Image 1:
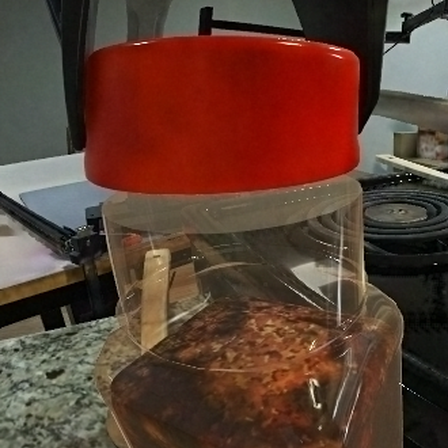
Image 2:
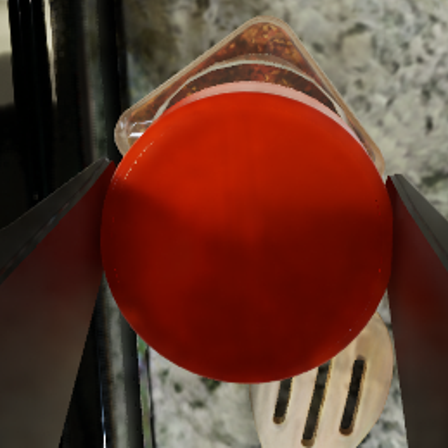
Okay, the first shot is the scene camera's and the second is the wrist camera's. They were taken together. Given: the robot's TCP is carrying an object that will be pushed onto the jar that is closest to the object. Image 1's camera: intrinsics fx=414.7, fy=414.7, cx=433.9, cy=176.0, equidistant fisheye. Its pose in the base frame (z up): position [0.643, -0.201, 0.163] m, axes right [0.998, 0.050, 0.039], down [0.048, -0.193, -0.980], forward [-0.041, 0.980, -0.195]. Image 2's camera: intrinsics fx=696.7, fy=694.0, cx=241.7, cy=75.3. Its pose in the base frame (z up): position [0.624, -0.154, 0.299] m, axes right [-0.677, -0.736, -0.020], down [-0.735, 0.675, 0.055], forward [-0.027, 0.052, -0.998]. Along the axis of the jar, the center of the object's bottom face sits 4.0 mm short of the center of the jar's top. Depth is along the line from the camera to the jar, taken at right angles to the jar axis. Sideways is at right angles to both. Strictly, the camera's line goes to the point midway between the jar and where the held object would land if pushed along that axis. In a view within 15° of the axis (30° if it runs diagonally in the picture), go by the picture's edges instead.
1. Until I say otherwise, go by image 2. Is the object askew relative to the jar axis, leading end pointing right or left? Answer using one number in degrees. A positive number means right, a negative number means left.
0
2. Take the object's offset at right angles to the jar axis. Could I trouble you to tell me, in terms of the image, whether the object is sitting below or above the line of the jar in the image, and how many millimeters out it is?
Below, 7 mm
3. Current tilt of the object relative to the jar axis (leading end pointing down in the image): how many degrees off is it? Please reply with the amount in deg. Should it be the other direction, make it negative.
0
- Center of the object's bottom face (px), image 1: [222, 162]
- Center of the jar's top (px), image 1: [230, 188]
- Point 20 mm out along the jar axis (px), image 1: [228, 81]
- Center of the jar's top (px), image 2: [250, 178]
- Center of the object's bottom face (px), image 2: [248, 212]
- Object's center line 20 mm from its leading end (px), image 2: [246, 238]
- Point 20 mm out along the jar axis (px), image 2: [250, 199]
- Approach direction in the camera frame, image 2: [0.02, -0.05, 1.00]
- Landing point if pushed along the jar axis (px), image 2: [248, 208]
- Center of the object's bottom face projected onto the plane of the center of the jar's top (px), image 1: [223, 181]
